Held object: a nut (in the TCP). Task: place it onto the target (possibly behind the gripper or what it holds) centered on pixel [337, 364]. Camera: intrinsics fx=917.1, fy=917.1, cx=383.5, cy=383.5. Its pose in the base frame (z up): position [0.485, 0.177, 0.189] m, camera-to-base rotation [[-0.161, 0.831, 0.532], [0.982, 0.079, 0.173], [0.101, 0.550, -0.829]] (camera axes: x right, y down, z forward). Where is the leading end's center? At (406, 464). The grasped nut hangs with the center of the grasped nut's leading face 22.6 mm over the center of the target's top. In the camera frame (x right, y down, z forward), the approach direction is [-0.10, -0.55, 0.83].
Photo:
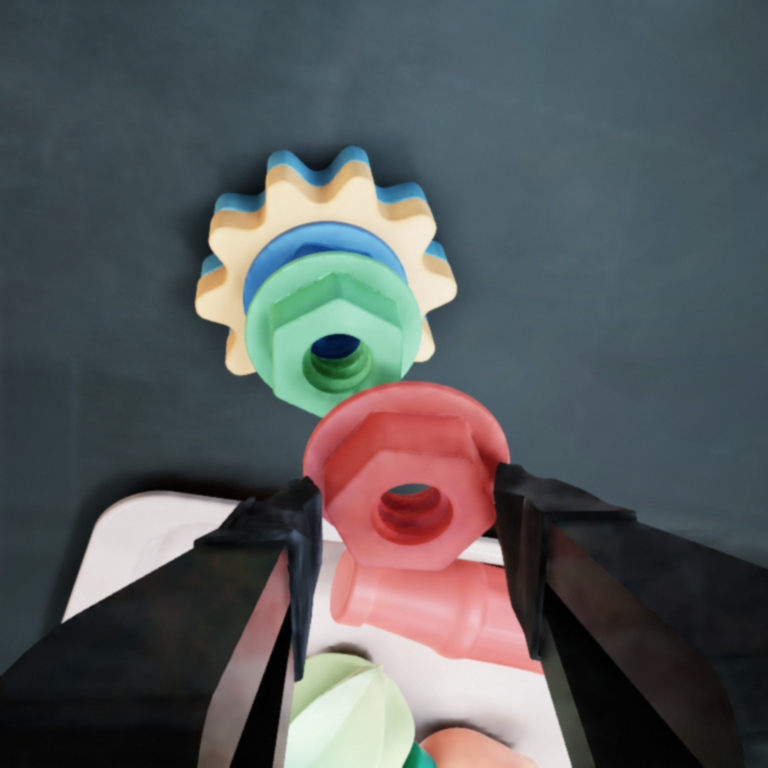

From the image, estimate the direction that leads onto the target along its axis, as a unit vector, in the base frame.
[0.00, 0.00, -1.00]
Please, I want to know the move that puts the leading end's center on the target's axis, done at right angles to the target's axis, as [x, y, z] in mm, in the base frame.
[-4.4, -10.9, 0.0]
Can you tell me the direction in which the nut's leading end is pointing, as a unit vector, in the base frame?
[-0.02, 0.04, -1.00]
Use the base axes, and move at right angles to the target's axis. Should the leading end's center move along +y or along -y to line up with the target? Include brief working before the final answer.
Move right ≈ -9.3 mm, along [-0.27, 0.96, 0.00]
Move farther from the camera ≈ -7.3 mm, along [0.96, 0.27, 0.00]
y: -9.3 × 0.96 + -7.3 × 0.27 = -10.9 mm
=> -y
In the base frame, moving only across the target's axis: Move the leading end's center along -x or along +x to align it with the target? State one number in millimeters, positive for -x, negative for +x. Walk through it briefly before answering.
Move right ≈ -9.3 mm, along [-0.27, 0.96, 0.00]
Move farther from the camera ≈ -7.3 mm, along [0.96, 0.27, 0.00]
x: -9.3 × -0.27 + -7.3 × 0.96 = -4.5 mm
=> 4.5
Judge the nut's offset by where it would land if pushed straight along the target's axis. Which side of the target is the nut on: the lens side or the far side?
the far side
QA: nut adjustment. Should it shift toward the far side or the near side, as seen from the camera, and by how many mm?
Near side, 7.3 mm
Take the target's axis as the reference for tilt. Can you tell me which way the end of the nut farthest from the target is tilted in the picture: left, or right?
Left
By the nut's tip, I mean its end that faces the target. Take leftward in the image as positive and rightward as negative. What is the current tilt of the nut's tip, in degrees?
-3°
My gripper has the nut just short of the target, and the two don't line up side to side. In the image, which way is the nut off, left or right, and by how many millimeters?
Right, 9.3 mm
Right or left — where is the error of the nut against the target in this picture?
Right
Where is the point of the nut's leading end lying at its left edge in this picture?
(304, 476)
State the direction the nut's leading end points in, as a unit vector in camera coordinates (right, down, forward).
[-0.05, -0.56, 0.83]
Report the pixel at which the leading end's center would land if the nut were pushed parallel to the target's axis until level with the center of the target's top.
(391, 389)
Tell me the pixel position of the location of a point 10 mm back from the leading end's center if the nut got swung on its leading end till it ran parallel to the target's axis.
(413, 503)
